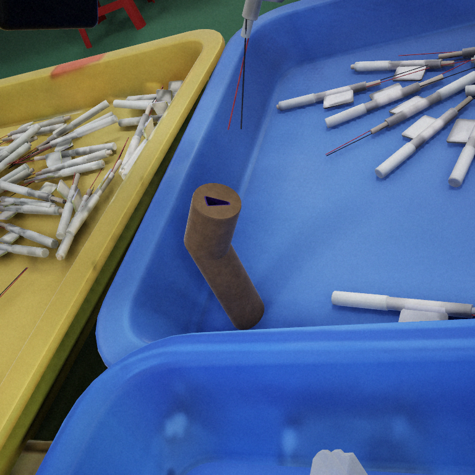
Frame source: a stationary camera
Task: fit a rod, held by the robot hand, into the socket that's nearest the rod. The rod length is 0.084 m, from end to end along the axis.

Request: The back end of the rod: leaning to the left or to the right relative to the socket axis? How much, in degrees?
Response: Right, 1 deg
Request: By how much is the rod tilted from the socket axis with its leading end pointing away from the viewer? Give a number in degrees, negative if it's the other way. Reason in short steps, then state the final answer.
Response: Leading end at [234, 130]
30 mm back along its center line: [260, 28]
If it were straight, that would be at [256, 38]
The difference has a component of 13.2 px away from the viewer
At about 1.99 px/mm, that's 13.2 / 1.99 = 6.6 mm
Its back end leans asin(6.6 / 30) = 13° that way, so its leading end points toward the viewer
So: -13
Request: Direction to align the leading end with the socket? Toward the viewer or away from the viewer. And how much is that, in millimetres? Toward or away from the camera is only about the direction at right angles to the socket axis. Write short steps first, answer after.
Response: Leading end at [234, 130], socket at [217, 200]
Gap along the axis ≈ 26.7 mm
Pushed straight in, it lands at [218, 194]
Its miss has a component of 6.4 px away from the viewer
Scale that way ≈ 2.18 px/mm
Offset = 6.4 / 2.18 = 2.9 mm
So: Toward, 2.9 mm
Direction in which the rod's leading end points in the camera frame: [-0.23, 0.79, 0.57]
